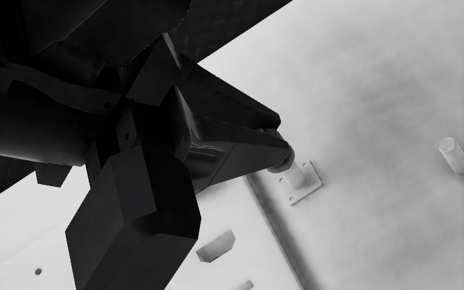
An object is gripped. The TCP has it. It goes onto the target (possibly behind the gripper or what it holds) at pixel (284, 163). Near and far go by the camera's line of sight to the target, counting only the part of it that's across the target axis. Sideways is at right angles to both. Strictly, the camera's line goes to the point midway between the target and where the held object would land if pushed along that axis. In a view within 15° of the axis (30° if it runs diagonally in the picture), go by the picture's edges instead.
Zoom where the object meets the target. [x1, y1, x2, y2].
[230, 110, 330, 210]
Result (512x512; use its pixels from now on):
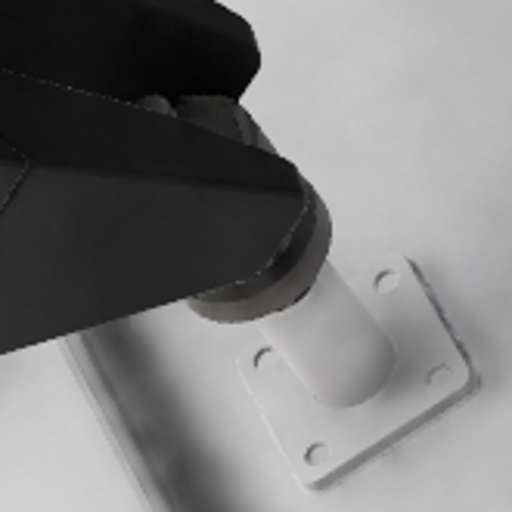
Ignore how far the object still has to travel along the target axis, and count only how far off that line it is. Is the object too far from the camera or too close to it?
Too far from the camera, by 2.7 mm.
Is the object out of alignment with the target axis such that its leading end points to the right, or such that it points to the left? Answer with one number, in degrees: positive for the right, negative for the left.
-1
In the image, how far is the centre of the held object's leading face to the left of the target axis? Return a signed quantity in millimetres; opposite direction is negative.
0.4
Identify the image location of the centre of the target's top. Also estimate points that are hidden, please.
[278, 275]
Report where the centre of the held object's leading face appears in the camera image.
[255, 253]
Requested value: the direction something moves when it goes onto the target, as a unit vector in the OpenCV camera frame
[0.44, 0.53, 0.72]
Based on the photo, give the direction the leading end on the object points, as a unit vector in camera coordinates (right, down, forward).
[0.43, 0.54, 0.72]
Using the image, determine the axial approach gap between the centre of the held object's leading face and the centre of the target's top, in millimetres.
0.9
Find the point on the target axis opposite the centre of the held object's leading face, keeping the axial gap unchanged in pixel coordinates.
[273, 269]
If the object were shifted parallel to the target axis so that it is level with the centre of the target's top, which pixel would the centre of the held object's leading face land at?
[259, 259]
